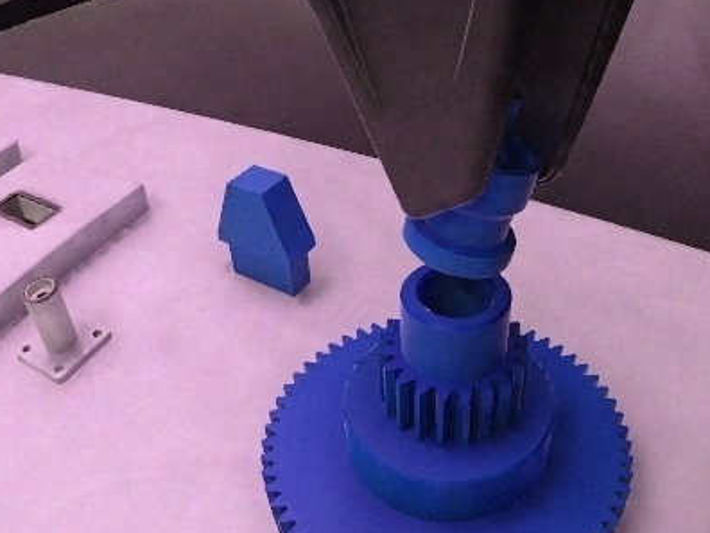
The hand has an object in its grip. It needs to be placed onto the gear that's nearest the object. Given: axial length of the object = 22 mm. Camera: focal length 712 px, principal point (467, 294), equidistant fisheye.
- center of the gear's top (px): (456, 290)
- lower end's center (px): (456, 245)
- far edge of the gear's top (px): (457, 255)
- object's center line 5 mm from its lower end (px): (466, 213)
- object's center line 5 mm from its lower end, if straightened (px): (457, 213)
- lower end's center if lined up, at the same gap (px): (458, 247)
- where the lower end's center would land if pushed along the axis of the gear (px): (454, 288)
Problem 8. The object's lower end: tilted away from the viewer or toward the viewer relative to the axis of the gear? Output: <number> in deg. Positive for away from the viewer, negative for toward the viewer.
-3
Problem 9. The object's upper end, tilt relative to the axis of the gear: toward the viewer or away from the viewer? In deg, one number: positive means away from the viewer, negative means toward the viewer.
3
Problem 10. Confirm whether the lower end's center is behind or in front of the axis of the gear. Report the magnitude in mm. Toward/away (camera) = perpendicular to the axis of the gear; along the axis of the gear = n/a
behind, 0.4 mm
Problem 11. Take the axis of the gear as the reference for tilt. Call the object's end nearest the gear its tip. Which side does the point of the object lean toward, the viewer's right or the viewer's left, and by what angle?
The viewer's left, 13°
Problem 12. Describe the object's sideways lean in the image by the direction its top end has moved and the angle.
Right, 13°
